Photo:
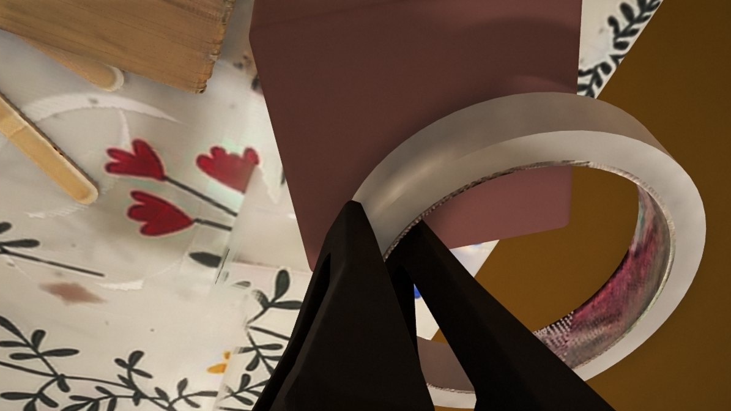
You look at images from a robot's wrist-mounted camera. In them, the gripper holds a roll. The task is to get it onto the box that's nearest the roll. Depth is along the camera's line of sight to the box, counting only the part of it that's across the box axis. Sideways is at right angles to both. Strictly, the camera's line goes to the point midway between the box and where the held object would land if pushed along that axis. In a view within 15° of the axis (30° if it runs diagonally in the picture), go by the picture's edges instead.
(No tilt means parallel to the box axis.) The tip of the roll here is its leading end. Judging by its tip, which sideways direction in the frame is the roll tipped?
Right
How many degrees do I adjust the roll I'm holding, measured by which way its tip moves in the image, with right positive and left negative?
-4°
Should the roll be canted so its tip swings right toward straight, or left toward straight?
Left
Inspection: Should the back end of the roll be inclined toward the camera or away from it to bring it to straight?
The back end should be inclined 3° toward the camera.
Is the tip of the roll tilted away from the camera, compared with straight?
No
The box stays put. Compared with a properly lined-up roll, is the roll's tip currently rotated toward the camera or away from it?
The tip is rotated 3° toward the camera.
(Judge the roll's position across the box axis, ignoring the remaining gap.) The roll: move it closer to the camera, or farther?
Closer
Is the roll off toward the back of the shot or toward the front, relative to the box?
Toward the back
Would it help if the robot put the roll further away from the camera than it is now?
No
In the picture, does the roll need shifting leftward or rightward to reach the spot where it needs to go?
It needs shifting leftward.
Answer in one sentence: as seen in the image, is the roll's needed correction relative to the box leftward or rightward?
Its needed correction is leftward.
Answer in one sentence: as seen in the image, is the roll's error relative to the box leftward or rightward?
Its error is rightward.
